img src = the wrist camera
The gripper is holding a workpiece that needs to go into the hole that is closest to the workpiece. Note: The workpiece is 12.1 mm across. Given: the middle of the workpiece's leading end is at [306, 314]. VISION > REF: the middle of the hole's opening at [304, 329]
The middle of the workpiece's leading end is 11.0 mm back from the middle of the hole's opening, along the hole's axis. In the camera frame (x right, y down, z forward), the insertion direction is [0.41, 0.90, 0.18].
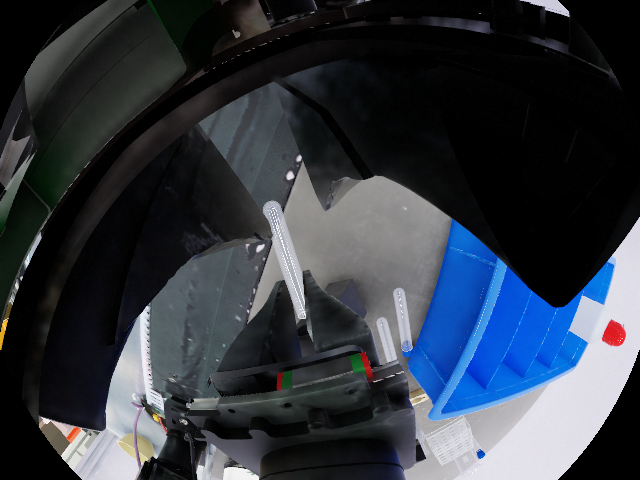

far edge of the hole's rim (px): [302, 325]
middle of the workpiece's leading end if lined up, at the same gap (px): [297, 317]
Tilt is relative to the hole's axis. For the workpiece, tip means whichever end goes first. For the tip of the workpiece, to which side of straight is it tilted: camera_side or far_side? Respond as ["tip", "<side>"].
["tip", "camera_side"]
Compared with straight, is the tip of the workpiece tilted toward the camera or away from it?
The tip is tilted 3° toward the camera.
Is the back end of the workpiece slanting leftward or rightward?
It slants rightward.
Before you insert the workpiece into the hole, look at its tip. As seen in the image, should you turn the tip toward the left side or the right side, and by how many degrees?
The right side, 8 degrees
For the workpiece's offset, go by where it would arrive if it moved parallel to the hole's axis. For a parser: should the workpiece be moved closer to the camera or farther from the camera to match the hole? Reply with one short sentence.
It should be moved farther from the camera.
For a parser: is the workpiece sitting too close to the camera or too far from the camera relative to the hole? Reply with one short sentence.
It is too close to the camera.
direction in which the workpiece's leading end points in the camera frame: [0.29, 0.95, 0.09]
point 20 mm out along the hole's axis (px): [291, 306]
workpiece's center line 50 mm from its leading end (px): [282, 241]
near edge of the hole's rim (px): [307, 334]
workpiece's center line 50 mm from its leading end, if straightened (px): [271, 246]
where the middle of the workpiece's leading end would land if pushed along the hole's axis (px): [313, 327]
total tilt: 9°
